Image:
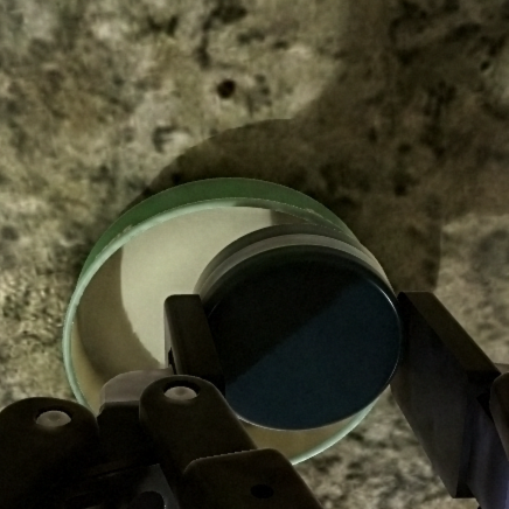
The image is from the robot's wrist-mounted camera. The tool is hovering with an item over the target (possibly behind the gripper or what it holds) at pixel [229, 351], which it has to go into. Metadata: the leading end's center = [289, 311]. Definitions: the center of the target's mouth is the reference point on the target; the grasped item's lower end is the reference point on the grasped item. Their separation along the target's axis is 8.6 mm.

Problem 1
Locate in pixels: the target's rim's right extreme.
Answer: [391, 320]
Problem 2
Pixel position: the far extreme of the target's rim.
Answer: [257, 470]
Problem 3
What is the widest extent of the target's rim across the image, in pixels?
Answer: 320
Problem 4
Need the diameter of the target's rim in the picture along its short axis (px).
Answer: 262
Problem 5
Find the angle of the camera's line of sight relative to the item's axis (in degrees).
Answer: 33
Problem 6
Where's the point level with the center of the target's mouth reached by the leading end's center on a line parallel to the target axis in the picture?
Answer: [282, 289]
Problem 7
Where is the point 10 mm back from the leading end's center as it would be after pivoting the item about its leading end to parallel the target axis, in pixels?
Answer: [297, 340]
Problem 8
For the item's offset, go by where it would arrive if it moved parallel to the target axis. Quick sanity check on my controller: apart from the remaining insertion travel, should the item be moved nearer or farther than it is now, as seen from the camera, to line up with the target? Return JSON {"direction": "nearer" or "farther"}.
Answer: {"direction": "farther"}
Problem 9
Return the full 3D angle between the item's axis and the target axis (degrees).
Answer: 1
